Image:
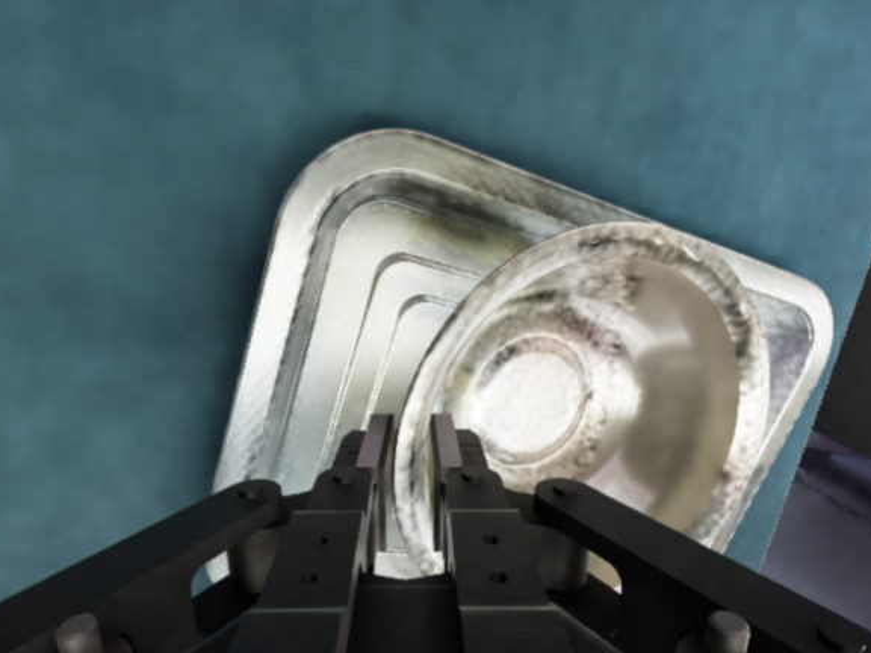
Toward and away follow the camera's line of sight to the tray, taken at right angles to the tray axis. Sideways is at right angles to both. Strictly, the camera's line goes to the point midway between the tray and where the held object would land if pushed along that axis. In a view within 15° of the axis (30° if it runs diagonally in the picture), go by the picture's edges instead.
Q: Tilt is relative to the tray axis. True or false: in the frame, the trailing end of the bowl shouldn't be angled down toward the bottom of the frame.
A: False

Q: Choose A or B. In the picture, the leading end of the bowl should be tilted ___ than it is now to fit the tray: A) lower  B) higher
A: B

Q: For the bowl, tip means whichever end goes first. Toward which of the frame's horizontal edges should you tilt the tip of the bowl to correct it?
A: Toward the top edge

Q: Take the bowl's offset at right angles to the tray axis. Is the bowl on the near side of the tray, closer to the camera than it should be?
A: Yes

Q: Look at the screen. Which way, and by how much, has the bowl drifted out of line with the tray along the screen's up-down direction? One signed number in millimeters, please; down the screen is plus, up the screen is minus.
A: -4.7 mm

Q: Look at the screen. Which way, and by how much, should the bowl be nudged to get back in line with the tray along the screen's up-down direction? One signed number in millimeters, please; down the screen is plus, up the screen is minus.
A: +4.7 mm
